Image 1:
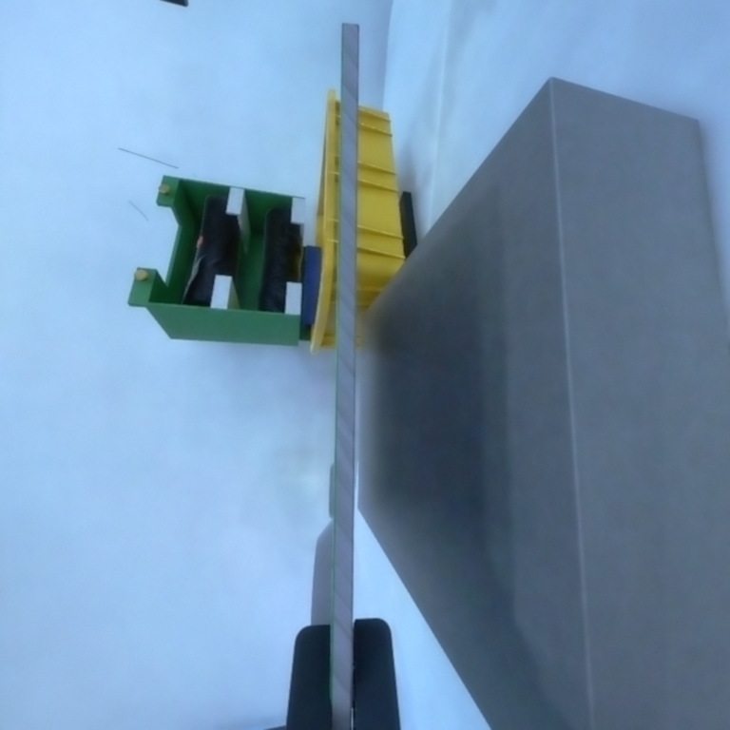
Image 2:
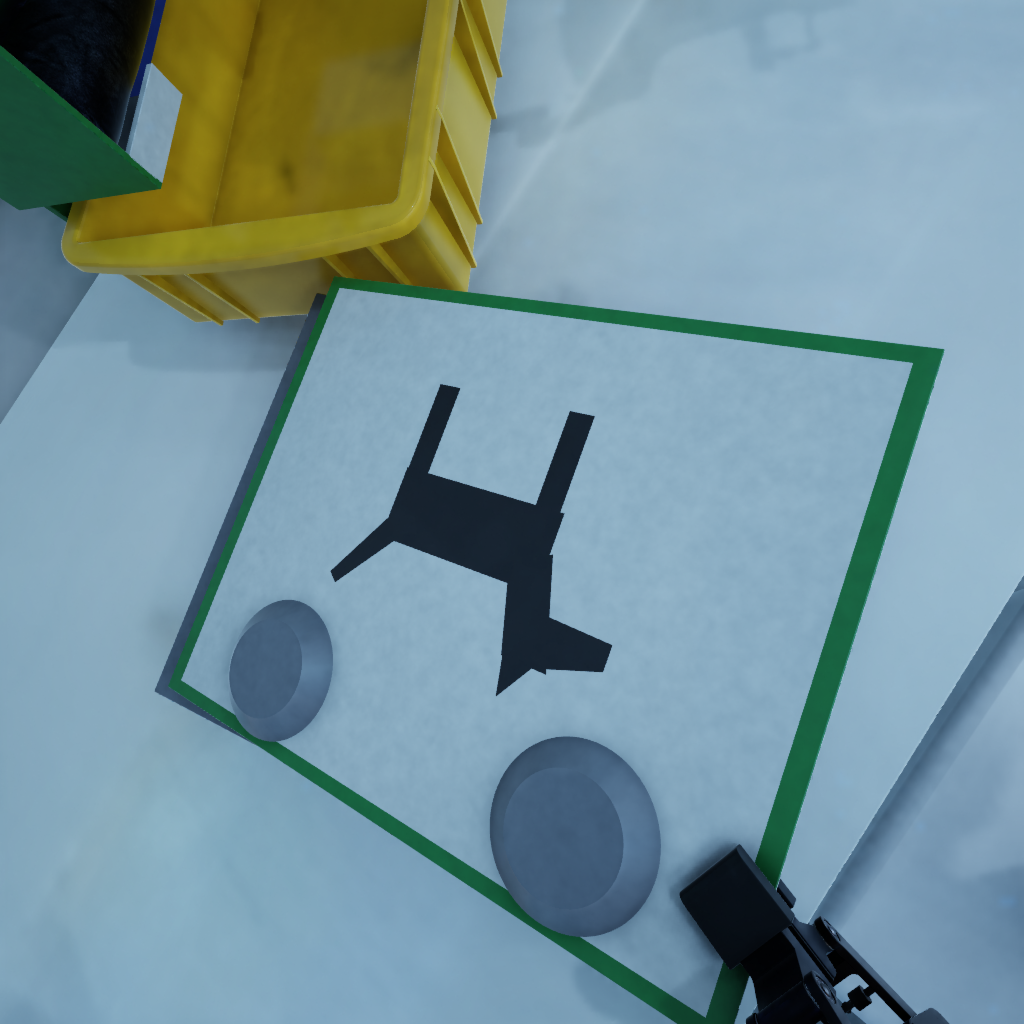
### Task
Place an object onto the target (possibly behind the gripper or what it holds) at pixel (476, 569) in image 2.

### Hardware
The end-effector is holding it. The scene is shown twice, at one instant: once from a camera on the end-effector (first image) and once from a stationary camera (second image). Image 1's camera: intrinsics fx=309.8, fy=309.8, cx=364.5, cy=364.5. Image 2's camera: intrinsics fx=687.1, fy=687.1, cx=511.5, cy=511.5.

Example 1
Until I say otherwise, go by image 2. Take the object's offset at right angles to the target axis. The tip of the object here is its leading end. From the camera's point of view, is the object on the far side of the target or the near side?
The near side
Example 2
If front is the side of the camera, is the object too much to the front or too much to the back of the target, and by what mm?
Too much to the front, 13.8 mm.
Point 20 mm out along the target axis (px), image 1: x=368, y=412
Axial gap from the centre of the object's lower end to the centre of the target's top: 35.7 mm
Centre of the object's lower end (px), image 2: x=478, y=556
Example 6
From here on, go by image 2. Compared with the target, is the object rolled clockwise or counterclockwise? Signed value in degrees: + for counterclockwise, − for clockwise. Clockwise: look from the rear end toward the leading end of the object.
-1
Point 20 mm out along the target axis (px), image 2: x=456, y=561
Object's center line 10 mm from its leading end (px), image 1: x=328, y=405
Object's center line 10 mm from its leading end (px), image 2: x=463, y=550
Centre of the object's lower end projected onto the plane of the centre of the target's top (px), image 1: x=408, y=406
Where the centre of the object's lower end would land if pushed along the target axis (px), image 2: x=512, y=571
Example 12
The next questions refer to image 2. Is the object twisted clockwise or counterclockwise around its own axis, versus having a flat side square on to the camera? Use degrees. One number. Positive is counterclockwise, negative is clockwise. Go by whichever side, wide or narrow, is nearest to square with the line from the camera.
2
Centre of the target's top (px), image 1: x=400, y=412
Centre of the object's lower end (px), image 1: x=347, y=405
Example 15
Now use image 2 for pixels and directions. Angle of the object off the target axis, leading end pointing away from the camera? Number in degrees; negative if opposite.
-9
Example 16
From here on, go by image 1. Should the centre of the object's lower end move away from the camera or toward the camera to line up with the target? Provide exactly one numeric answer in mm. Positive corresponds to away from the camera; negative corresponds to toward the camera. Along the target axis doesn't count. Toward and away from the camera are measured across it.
14.2
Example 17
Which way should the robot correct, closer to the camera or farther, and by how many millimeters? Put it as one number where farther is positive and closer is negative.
+14.2 mm
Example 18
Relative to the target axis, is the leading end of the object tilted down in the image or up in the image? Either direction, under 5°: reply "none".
none
